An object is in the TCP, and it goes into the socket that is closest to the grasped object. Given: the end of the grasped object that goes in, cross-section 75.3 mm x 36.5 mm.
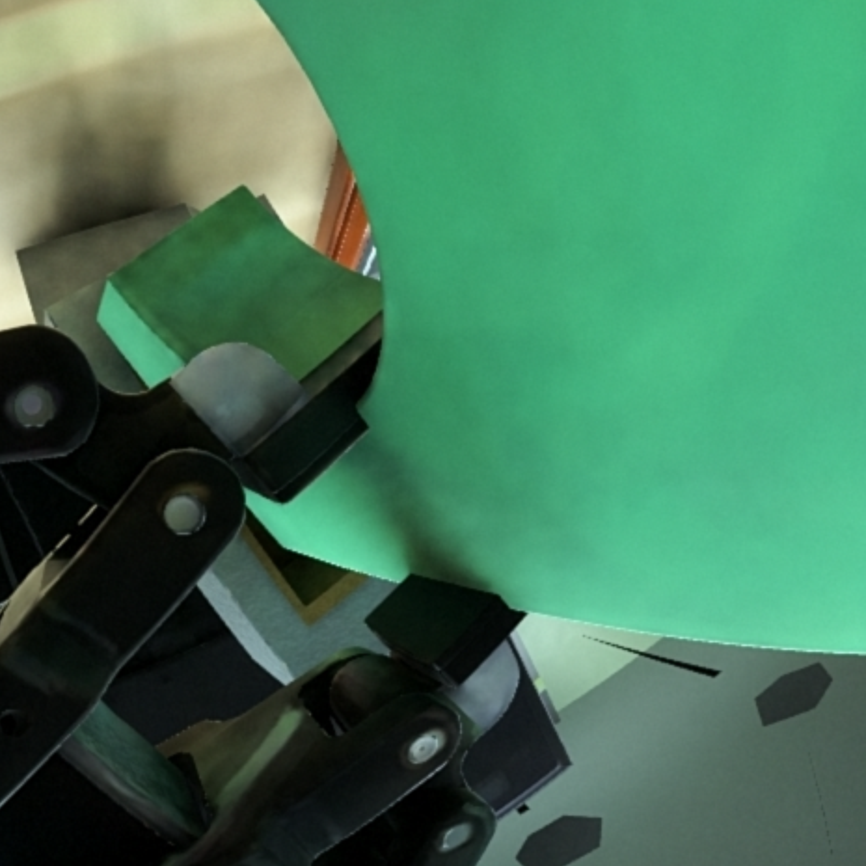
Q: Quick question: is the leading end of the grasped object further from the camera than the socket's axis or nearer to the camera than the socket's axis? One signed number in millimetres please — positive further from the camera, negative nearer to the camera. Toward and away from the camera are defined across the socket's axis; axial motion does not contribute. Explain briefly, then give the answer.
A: Leading end at [241, 393], socket at [283, 450]
Gap along the axis ≈ 4.3 mm
Pushed straight in, it lands at [236, 395]
Its miss has a component of 32.8 px nearer to the camera
Scale that way ≈ 3.59 px/mm
Offset = 32.8 / 3.59 = 9.1 mm
=> -9.1
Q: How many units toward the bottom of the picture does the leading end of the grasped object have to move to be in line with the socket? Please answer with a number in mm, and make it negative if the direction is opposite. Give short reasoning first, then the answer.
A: Leading end at [241, 393], socket at [283, 450]
Gap along the axis ≈ 4.3 mm
Pushed straight in, it lands at [236, 395]
Its miss has a component of 64.4 px toward the top of the picture
Scale that way ≈ 3.8 px/mm
Offset = 64.4 / 3.8 = 16.9 mm
=> +16.9
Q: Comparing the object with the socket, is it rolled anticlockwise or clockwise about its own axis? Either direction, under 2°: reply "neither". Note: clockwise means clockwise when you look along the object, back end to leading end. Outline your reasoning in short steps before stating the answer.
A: Across its leading end, its midline runs from [150, 278] to [331, 501]
Matched to the socket, that would run from [164, 269] to [319, 511]
So it's rolled about 6° anticlockwise
=> anticlockwise
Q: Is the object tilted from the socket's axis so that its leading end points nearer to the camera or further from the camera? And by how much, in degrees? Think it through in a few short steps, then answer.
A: Leading end at [241, 393]
50 mm back along its center line: [323, 360]
If it were straight, that would be at [327, 359]
The difference has a component of 4.2 px nearer to the camera
At about 4.97 px/mm, that's 4.2 / 4.97 = 0.8 mm
Its back end leans asin(0.8 / 50) = 1° that way, so its leading end points further from the camera
=> 1° further
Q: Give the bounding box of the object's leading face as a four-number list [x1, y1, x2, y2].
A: [94, 240, 375, 548]
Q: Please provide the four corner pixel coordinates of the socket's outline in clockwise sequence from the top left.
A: [139, 363], [261, 290], [407, 521], [304, 609]
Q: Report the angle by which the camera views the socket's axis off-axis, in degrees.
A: 22
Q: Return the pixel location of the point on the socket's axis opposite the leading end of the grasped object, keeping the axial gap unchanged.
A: [289, 450]
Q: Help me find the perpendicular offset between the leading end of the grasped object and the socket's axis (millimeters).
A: 19.3
